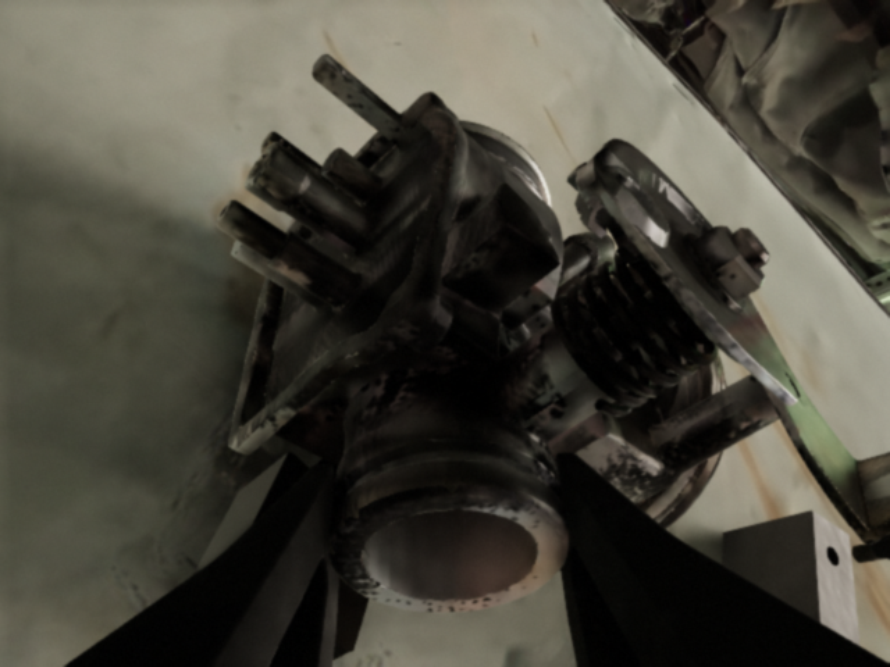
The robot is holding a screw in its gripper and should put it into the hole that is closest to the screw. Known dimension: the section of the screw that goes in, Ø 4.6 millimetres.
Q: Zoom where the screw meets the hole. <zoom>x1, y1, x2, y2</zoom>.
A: <zoom>750, 470, 890, 610</zoom>
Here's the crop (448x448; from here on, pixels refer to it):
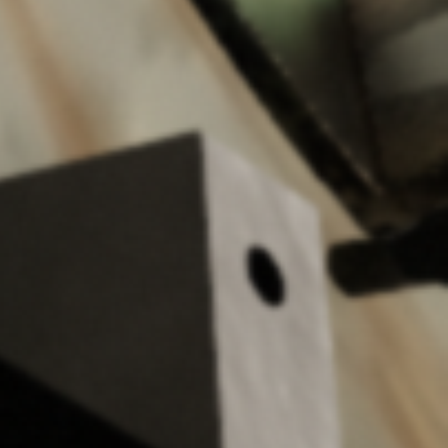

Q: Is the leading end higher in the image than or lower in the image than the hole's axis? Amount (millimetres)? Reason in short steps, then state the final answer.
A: Leading end at [340, 270], hole at [265, 276]
Gap along the axis ≈ 7.5 mm
Pushed straight in, it lands at [259, 286]
Its miss has a component of 8.8 px toward the bottom of the picture
Scale that way ≈ 12.42 px/mm
Offset = 8.8 / 12.42 = 0.7 mm
=> 0.7 mm lower

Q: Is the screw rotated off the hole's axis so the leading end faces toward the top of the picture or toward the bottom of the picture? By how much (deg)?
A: 2° up

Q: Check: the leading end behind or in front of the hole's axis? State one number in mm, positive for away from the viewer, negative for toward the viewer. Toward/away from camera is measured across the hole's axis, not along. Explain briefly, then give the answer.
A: Leading end at [340, 270], hole at [265, 276]
Gap along the axis ≈ 7.5 mm
Pushed straight in, it lands at [259, 286]
Its miss has a component of 9.9 px toward the viewer
Scale that way ≈ 6.09 px/mm
Offset = 9.9 / 6.09 = 1.6 mm
=> -1.6

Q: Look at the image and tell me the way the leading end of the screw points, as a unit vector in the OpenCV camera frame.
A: [-0.50, 0.39, 0.77]
